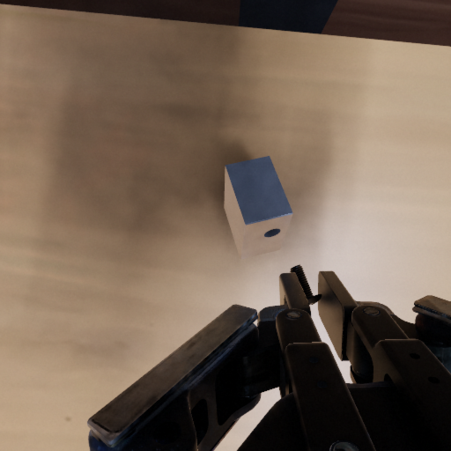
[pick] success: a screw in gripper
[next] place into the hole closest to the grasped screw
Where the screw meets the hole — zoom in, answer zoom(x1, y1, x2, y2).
zoom(220, 200, 350, 330)
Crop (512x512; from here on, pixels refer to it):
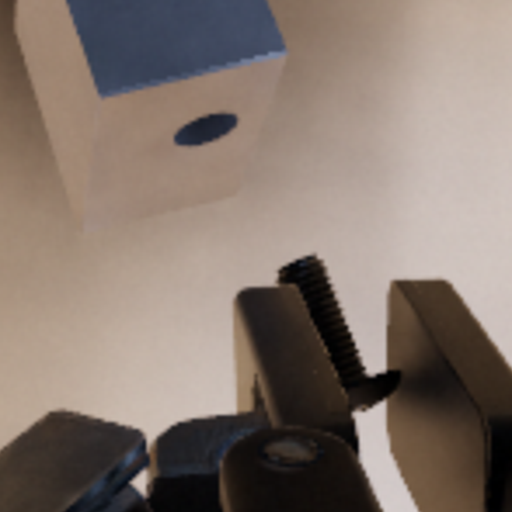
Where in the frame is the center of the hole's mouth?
(206, 129)
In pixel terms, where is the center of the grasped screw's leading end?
(296, 261)
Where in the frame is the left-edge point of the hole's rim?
(174, 141)
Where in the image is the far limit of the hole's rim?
(211, 141)
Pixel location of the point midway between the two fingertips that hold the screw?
(339, 359)
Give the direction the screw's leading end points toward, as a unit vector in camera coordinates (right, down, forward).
[-0.30, -0.90, 0.31]
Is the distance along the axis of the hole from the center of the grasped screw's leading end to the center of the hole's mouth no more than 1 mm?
no
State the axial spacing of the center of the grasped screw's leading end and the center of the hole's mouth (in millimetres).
21
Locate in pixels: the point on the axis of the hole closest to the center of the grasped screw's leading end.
(262, 279)
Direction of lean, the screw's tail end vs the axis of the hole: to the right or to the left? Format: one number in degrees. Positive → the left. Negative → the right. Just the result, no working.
0
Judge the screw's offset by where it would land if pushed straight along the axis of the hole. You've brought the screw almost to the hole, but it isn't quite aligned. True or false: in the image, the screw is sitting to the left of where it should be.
False
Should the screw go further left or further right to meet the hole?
left
